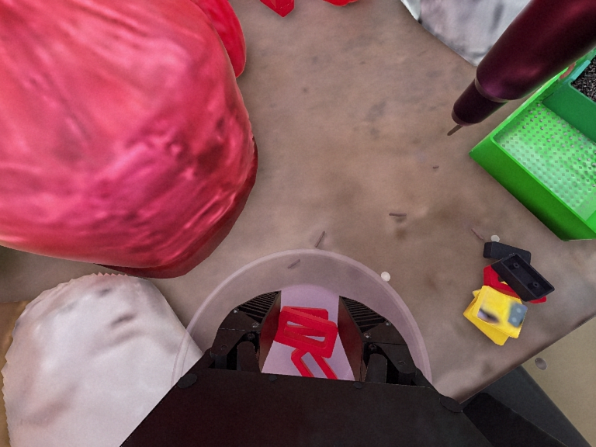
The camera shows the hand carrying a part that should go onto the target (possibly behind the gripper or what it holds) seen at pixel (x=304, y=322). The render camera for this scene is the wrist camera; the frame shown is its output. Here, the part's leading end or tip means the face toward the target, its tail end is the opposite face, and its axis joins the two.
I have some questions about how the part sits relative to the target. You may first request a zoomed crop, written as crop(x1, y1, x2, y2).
crop(250, 280, 350, 380)
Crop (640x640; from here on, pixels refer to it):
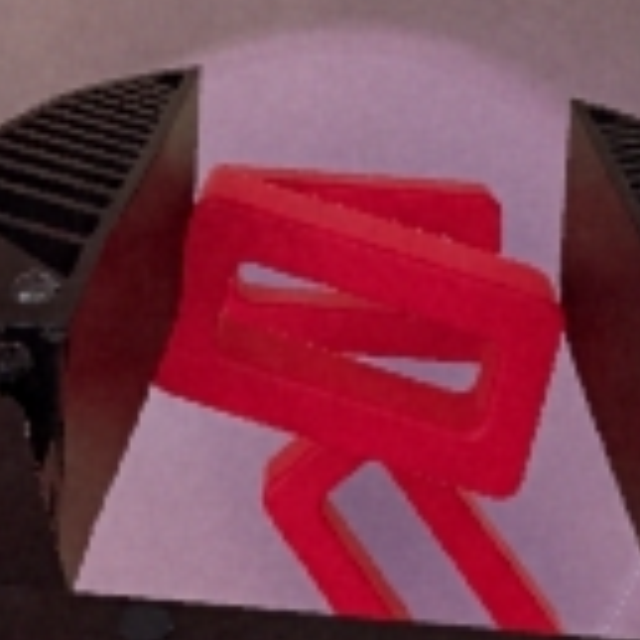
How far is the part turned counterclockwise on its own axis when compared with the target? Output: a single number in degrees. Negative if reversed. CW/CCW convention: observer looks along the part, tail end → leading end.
-13
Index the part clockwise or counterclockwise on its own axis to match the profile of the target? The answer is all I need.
Counterclockwise
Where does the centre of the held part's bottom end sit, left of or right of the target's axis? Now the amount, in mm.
0 mm
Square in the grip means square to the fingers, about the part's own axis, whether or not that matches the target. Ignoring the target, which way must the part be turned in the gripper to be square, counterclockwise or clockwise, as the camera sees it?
It must be turned counterclockwise in the gripper.
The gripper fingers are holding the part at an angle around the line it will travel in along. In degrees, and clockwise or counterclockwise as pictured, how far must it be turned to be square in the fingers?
12 degrees, counterclockwise
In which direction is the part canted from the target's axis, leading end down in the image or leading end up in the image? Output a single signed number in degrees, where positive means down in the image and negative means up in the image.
-7
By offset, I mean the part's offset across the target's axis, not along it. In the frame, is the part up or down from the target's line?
It's up from the line in the frame.
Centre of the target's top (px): (347, 269)
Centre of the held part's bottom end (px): (356, 310)
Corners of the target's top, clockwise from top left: (199, 172), (505, 194), (499, 369), (186, 346)
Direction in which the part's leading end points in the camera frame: [0.04, 0.07, 1.00]
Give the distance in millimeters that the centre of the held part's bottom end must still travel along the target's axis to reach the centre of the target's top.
Hard to tell when looking along the axis: roughly 19 to 43 mm. A look from the side would settle it.
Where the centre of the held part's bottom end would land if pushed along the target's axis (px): (348, 247)
